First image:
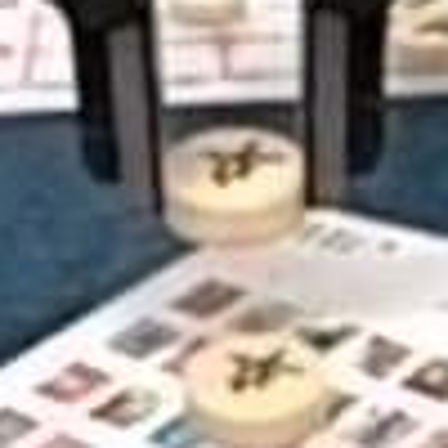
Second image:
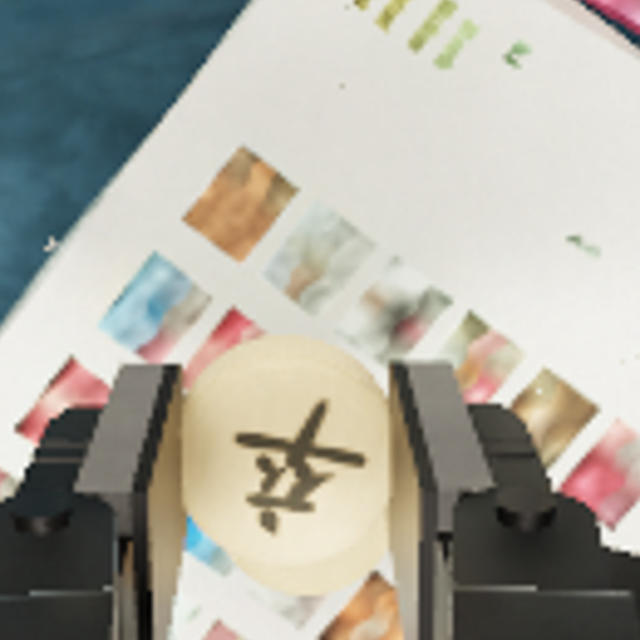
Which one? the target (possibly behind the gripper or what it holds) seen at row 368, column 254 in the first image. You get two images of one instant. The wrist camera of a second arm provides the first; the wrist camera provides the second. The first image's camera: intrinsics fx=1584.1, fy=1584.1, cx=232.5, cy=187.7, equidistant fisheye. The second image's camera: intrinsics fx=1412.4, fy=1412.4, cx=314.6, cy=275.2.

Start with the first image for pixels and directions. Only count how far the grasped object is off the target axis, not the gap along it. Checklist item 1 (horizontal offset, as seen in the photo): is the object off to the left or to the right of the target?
Left

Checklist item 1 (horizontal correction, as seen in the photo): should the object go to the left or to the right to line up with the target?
Right

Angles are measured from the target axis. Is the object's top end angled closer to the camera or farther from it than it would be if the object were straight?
It's angled closer to the camera.

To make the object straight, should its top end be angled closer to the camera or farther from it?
It should be angled farther from the camera.

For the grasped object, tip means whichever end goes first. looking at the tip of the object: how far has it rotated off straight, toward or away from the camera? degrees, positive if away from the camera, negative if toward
+5°

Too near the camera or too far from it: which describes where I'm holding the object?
Too far from it.

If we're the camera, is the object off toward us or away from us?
away from us
